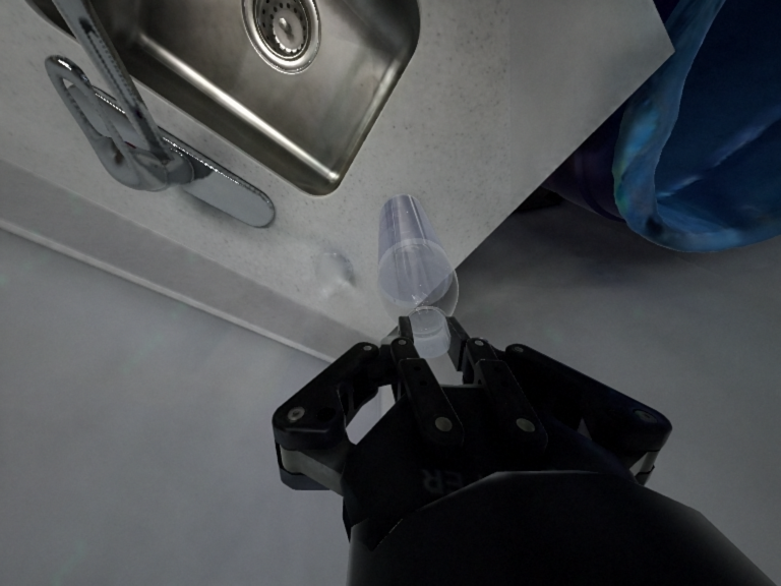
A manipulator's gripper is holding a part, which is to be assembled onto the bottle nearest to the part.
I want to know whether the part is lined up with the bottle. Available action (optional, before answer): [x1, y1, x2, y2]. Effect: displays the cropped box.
[360, 280, 470, 390]
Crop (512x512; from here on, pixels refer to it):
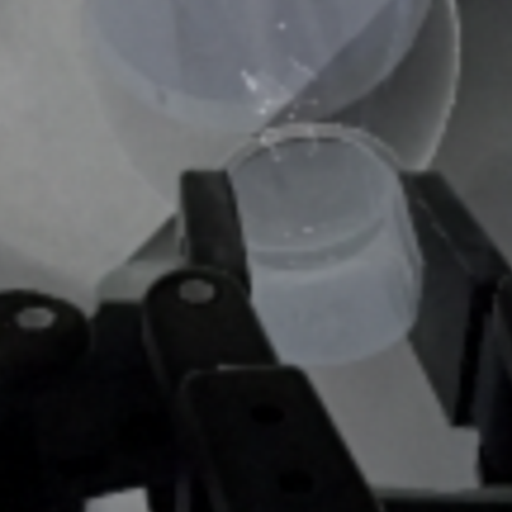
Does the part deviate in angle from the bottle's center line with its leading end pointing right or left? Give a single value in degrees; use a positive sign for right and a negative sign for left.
1.4
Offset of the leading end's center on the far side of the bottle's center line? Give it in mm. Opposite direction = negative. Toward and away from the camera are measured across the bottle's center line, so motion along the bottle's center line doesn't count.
-2
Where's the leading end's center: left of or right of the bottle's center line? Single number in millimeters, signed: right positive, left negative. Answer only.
0
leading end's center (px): (308, 214)
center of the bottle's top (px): (306, 213)
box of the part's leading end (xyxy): [212, 141, 404, 279]
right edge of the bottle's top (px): (412, 192)
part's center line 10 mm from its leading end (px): (316, 261)
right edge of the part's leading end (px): (404, 196)
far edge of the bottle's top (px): (321, 285)
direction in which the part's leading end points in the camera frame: [-0.01, -0.59, 0.81]
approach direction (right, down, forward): [-0.03, -0.57, 0.82]
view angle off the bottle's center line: 43.9°
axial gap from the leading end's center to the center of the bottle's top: 2 mm
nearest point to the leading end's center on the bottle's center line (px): (307, 222)
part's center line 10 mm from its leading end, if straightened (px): (318, 260)
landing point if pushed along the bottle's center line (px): (306, 205)
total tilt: 1.6°
